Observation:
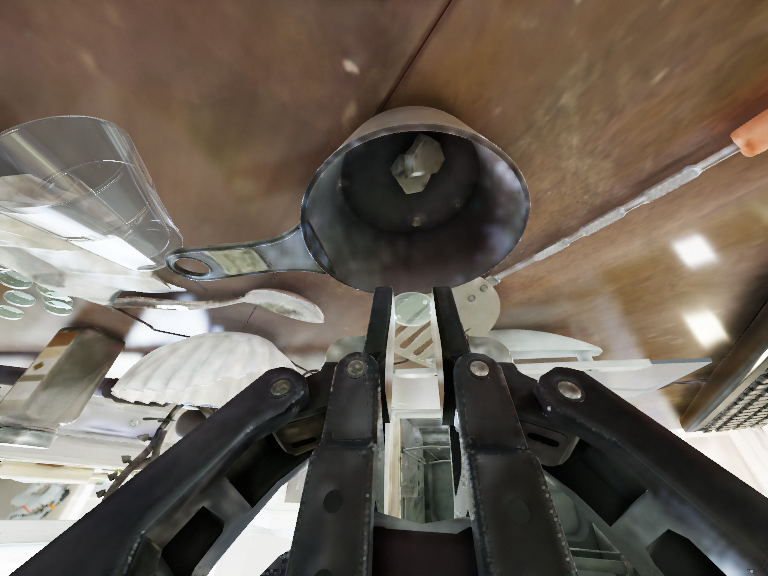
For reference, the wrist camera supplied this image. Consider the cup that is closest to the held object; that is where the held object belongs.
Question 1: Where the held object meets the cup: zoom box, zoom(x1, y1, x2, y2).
zoom(180, 0, 590, 410)
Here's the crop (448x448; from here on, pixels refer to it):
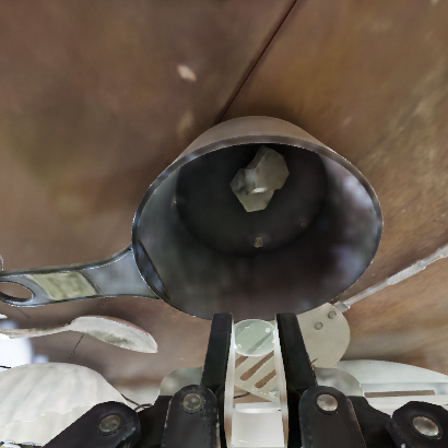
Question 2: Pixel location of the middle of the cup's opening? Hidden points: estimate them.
[252, 260]
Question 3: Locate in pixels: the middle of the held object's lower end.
[253, 330]
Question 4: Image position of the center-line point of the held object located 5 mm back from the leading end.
[253, 341]
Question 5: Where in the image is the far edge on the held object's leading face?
[253, 342]
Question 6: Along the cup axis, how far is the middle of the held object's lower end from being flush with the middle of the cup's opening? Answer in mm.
20 mm
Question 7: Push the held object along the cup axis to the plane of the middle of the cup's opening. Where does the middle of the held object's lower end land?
[252, 289]
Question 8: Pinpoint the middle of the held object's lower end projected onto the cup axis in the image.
[253, 303]
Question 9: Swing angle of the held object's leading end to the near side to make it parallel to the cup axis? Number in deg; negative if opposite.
-1.0
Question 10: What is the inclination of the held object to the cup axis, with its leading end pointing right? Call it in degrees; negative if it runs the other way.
-0.6
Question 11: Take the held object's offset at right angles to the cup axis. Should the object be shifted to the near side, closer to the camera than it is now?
Yes
